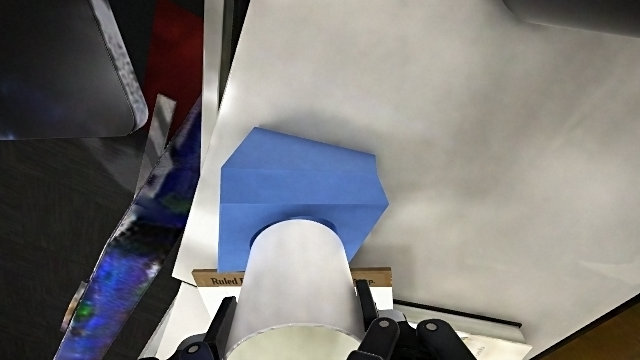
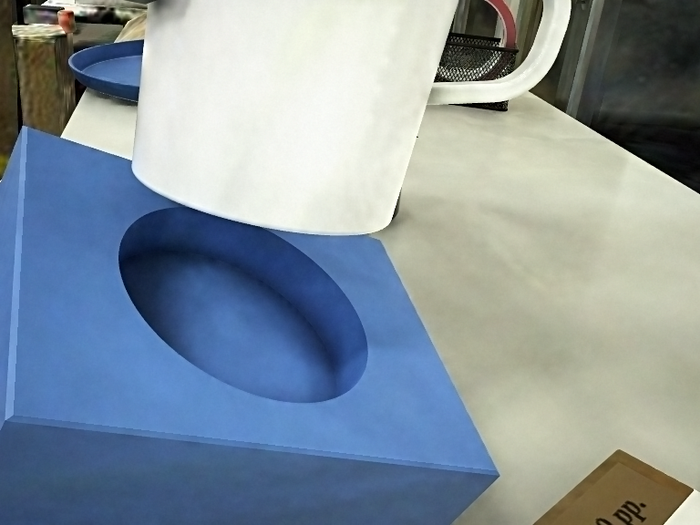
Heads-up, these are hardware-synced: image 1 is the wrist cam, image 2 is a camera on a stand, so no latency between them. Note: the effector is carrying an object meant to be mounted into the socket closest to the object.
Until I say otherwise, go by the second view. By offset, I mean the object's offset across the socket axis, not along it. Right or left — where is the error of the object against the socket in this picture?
Left
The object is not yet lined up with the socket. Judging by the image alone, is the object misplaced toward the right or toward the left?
Toward the left
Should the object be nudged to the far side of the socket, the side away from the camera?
No
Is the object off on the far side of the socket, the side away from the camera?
Yes
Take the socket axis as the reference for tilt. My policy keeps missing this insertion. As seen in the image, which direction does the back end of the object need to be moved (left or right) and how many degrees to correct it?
Right, 19.4 degrees
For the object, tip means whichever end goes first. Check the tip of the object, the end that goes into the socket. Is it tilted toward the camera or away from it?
Toward the camera
